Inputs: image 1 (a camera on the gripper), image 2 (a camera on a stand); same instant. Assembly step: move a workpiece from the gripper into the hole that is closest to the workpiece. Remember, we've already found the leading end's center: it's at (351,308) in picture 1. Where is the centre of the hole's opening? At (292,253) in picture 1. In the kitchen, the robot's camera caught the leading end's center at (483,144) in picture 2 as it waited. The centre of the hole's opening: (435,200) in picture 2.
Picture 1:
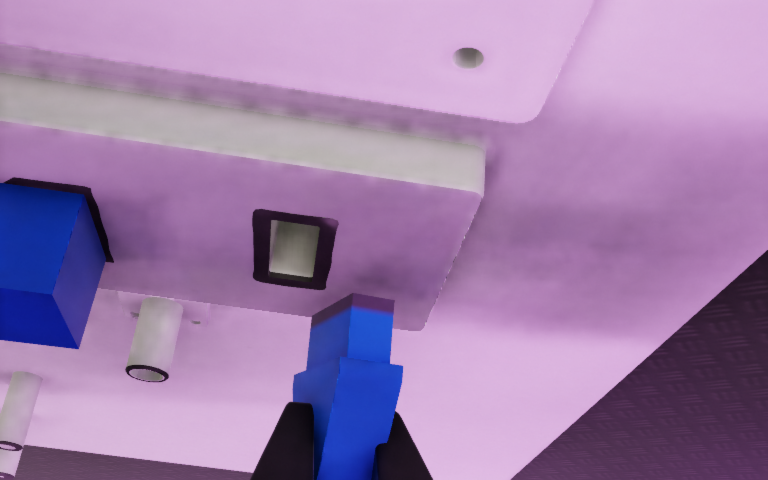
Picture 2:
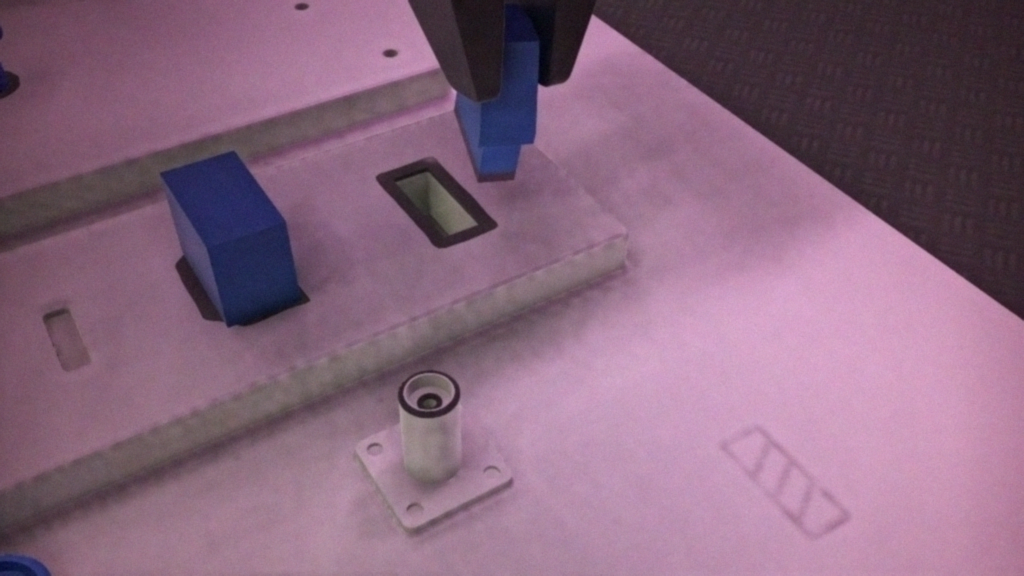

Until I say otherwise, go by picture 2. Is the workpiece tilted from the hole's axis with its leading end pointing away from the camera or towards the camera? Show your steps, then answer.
Leading end at (483,144)
20 mm back along its center line: (499,53)
If it were straight, that would be at (483,42)
The difference has a component of 9.0 px towards the camera
At about 3.1 px/mm, that's 9.0 / 3.1 = 2.9 mm
Its rear end leans asin(2.9 / 20) = 8° that way, so its leading end points away from the camera
Answer: Away
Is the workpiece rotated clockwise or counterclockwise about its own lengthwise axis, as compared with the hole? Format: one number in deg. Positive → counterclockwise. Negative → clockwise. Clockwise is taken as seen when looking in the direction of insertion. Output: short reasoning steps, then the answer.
Across its leading end, its midline runs from (465,145) to (501,143)
Matched to the hole, that would run from (467,149) to (499,139)
So it's rolled about 16° clockwise
Answer: -16
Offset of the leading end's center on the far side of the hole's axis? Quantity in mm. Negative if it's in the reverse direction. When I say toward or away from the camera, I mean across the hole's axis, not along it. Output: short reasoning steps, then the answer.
Picture 2: leading end at (483,144), hole at (435,200)
Picture 1: leading end at (351,308), hole at (292,253)
Let g be the gap along the axis, d the offset away from picture 2's camera, and s the offset to the right in picture 2
s ≈ 8.6 mm
In picture 2 it looks 9.6 mm out along the axis: 0.79 g + 0.61 d - 0.02 s = 9.6
In picture 1 it looks 6.9 mm out along the axis: 0.89 g - 0.41 d + 0.21 s = 6.9
Solving: g = 8.2 mm, d = 5.4 mm
Answer: 5.4
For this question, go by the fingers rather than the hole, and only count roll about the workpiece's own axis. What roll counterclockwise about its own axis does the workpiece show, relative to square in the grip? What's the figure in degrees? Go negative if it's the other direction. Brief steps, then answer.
Across its leading end, its midline runs from (465,145) to (501,143)
Square in the fingers, that would run from (466,148) to (499,140)
So it's rolled about 14° clockwise
Answer: -14
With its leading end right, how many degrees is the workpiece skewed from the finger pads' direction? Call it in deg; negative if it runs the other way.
1
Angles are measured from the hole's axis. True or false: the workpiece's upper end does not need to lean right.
true
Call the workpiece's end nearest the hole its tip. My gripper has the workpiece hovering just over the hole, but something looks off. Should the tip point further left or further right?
Further right.
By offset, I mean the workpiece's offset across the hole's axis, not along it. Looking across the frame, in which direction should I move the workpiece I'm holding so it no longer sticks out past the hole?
To the left.
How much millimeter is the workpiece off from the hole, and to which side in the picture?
8.6 mm to the right
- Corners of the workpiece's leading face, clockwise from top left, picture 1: (311,315), (352,292), (394,300), (349,322)
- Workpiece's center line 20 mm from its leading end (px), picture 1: (339,441)
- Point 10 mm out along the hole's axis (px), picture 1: (283,311)
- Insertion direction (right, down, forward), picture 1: [0.09, -0.87, 0.48]
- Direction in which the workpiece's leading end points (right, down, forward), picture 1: [0.07, -0.95, 0.31]
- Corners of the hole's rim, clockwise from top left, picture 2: (391,179), (427,166), (481,223), (443,237)
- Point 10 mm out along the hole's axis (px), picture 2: (433,154)
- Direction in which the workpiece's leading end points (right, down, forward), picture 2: [-0.15, 0.63, 0.76]
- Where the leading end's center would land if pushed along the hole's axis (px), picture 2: (483,182)
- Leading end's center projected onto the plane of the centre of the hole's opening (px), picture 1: (356,261)
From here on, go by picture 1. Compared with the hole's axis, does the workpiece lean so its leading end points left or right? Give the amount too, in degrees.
Left, 2°
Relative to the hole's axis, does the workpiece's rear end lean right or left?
Right
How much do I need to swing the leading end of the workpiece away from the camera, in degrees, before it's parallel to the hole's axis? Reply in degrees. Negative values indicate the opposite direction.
11
